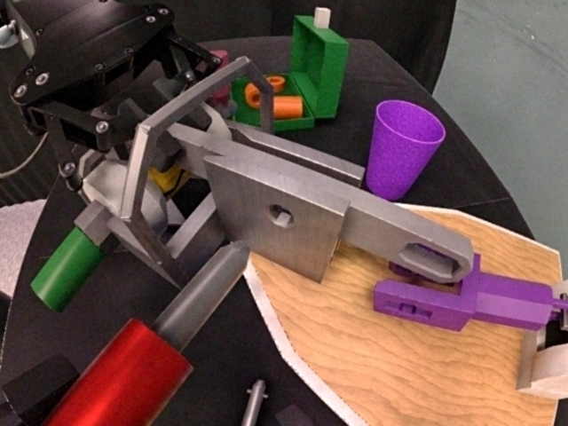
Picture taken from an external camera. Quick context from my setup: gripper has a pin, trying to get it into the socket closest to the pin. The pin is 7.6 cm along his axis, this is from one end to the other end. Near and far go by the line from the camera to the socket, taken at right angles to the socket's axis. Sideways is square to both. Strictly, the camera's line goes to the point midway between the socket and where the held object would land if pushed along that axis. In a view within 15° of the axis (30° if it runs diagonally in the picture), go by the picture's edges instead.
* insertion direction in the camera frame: [0.47, -0.71, 0.53]
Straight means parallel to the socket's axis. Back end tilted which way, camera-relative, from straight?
Toward the camera.
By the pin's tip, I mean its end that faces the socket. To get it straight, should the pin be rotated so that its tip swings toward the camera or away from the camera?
Toward the camera
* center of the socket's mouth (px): [280, 216]
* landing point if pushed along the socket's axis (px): [278, 197]
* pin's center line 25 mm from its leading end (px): [184, 316]
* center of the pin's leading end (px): [243, 246]
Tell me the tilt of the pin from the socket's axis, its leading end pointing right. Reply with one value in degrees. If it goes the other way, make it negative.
+4
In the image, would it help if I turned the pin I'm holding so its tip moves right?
No
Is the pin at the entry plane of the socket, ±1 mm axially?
no
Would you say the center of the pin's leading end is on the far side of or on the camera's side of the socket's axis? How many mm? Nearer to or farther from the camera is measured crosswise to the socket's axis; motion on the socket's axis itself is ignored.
8.4 mm to the camera's side
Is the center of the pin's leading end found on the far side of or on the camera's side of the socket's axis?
camera's side
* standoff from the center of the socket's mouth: 19.3 mm
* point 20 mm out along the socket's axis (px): [248, 264]
